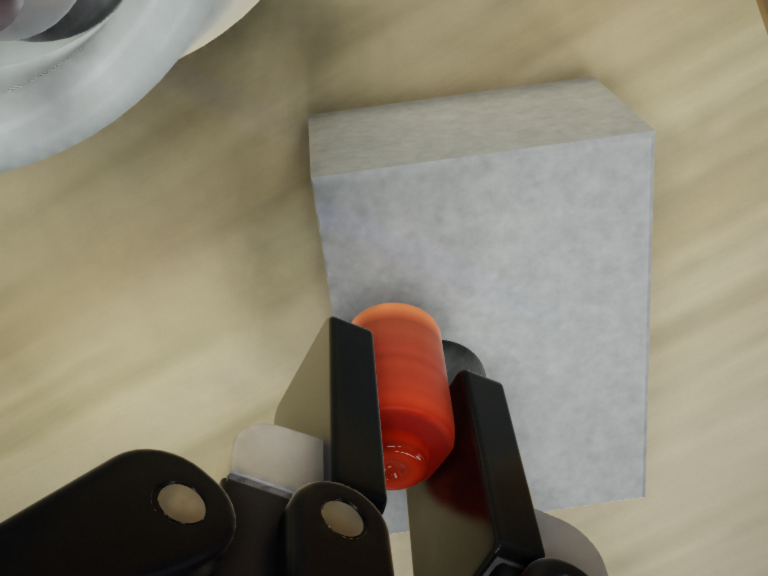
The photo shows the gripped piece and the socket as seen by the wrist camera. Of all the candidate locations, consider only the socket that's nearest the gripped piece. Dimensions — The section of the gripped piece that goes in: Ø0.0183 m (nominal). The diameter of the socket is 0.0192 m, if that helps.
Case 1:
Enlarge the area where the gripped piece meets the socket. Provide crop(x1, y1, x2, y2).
crop(160, 110, 560, 510)
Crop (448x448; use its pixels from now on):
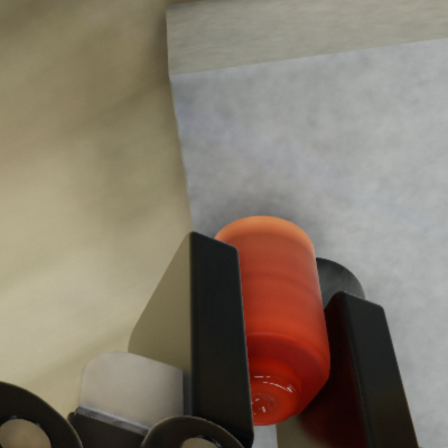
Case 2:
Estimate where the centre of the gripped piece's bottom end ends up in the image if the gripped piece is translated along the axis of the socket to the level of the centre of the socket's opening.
(260, 246)
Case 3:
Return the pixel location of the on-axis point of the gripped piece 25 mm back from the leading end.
(259, 385)
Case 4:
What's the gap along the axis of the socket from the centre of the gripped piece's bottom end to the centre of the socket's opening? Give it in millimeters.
2.2 mm
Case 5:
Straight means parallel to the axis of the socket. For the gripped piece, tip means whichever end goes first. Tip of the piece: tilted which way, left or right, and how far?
8° to the right
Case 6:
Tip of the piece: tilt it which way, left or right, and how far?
8° to the left
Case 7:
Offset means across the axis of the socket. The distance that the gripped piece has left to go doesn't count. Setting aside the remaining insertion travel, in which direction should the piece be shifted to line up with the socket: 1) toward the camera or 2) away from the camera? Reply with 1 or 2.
2
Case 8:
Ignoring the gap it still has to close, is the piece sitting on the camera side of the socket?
Yes
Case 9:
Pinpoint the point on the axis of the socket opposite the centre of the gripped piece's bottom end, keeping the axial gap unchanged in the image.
(307, 317)
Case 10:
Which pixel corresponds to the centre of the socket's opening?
(305, 309)
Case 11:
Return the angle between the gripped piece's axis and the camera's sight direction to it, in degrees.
44 degrees
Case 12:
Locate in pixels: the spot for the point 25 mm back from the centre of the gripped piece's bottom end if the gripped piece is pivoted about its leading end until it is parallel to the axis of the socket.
(280, 351)
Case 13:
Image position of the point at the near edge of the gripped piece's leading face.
(251, 214)
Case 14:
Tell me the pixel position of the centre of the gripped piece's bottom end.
(262, 253)
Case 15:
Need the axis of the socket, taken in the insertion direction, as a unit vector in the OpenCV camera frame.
[-0.09, -0.46, 0.88]
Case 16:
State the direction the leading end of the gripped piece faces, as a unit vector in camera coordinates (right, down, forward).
[0.02, -0.65, 0.76]
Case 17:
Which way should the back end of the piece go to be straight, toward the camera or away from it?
Toward the camera, by 12°.
